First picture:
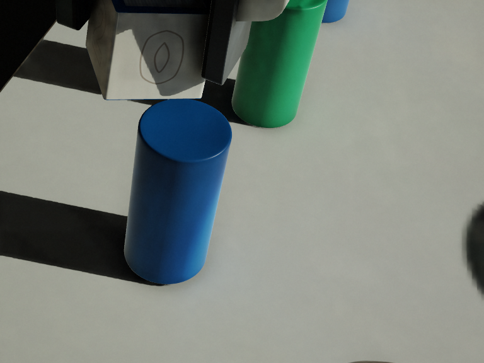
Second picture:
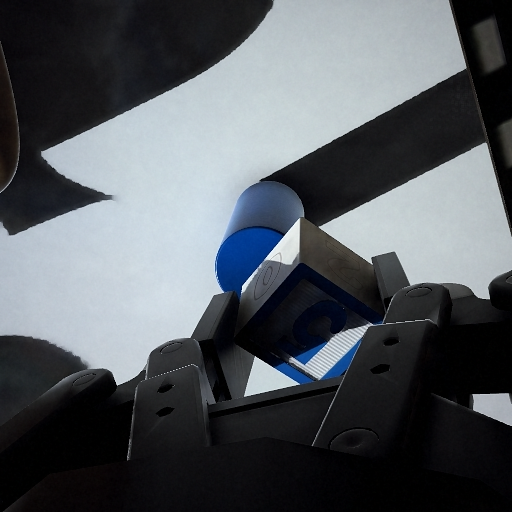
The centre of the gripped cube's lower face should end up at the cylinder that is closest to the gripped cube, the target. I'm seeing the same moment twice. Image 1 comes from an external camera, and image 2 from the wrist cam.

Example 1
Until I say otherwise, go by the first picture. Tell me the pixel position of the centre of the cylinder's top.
(185, 128)

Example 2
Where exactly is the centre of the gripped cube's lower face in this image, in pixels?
(142, 70)

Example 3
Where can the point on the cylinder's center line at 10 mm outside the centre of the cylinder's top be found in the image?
(189, 103)

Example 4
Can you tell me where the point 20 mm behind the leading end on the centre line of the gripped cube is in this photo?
(151, 14)

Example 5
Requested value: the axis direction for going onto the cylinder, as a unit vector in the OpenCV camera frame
[-0.15, 0.70, 0.70]

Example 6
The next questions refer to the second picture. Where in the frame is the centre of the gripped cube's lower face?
(309, 278)

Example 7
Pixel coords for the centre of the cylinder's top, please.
(259, 269)

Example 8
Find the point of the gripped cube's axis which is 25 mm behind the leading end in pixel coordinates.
(311, 323)

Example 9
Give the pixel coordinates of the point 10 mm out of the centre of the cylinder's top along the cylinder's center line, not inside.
(257, 281)

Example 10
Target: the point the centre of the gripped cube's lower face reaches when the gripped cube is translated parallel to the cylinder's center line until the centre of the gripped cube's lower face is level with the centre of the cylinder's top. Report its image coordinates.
(308, 260)

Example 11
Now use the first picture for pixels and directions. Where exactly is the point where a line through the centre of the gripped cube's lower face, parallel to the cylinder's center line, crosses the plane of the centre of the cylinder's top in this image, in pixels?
(138, 108)

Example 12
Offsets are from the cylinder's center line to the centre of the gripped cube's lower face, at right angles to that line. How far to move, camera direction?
7 mm toward the camera.

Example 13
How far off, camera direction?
7 mm too far from the camera.

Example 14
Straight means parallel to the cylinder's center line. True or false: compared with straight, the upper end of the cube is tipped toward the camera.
False

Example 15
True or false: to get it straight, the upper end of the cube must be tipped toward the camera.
True

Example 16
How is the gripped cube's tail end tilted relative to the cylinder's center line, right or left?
right

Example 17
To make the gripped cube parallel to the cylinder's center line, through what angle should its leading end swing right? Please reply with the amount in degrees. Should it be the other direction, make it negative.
+3

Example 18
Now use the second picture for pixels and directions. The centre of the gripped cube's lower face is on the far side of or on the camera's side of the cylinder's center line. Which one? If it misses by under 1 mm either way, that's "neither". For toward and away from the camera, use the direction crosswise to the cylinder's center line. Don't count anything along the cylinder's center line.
camera's side

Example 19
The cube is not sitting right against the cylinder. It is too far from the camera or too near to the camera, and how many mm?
Too near to the camera, by 4 mm.
